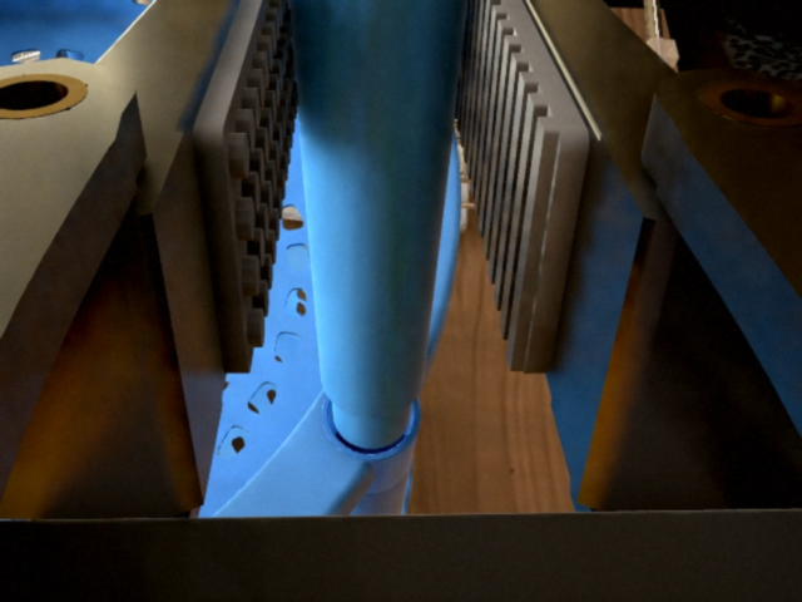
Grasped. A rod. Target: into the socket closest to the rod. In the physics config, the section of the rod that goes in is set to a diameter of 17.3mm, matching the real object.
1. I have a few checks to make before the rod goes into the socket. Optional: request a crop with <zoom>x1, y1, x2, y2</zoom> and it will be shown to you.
<zoom>220, 240, 500, 520</zoom>
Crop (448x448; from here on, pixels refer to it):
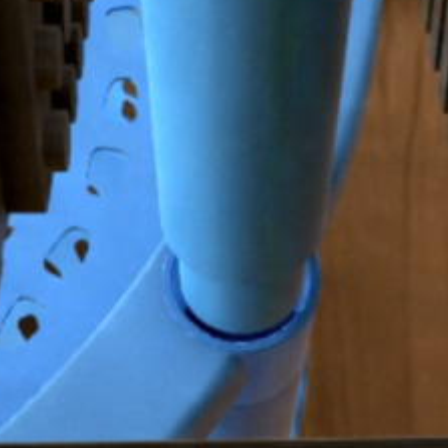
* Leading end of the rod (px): [242, 279]
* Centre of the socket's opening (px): [241, 275]
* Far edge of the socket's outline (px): [243, 212]
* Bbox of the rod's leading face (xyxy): [180, 226, 303, 335]
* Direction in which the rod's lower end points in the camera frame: [-0.04, 0.58, 0.81]
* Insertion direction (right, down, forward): [-0.04, 0.47, 0.88]
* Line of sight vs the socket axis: 20.5°
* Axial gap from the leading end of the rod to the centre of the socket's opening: 3.1 mm
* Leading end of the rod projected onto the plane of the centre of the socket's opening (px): [242, 287]
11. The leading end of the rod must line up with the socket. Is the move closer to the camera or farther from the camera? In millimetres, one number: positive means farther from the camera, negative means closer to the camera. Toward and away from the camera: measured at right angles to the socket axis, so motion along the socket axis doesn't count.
1.8
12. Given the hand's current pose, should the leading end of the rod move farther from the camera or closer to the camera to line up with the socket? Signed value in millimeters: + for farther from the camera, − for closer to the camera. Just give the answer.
1.8
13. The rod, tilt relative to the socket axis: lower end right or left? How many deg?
Right, 0.5°
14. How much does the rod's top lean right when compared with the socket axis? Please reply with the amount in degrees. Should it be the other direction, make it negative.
-0.5
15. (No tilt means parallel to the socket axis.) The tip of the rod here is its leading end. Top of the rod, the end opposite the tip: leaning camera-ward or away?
Away
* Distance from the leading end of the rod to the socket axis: 1.8 mm
